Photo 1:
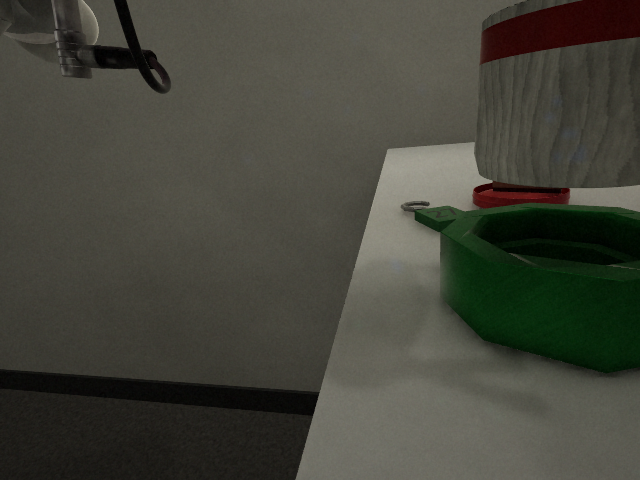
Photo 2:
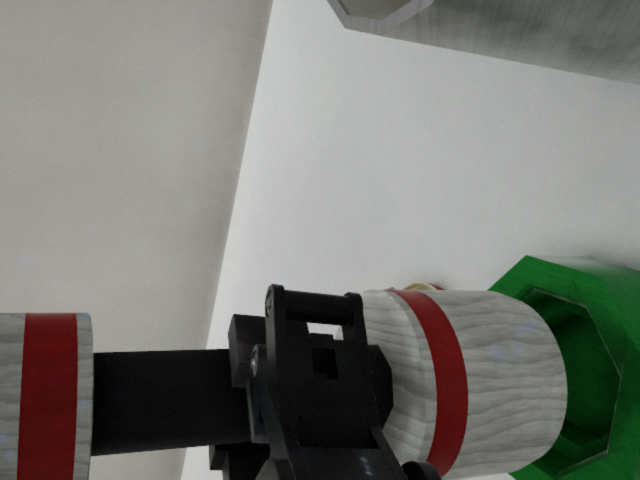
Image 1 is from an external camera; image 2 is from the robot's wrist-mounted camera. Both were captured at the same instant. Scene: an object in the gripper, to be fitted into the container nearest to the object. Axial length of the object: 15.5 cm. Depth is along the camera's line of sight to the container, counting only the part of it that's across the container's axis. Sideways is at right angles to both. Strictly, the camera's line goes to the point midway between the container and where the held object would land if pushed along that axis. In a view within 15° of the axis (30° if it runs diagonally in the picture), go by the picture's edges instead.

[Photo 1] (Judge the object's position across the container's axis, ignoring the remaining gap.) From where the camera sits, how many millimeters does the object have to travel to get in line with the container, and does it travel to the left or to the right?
3 mm, to the right

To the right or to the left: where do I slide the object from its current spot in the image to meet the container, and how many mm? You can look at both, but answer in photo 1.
To the right, 3 mm

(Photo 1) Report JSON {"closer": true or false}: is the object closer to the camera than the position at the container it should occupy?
{"closer": true}

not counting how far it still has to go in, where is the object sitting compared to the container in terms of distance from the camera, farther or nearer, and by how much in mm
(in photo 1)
nearer, 8 mm

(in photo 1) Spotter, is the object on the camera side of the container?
Yes
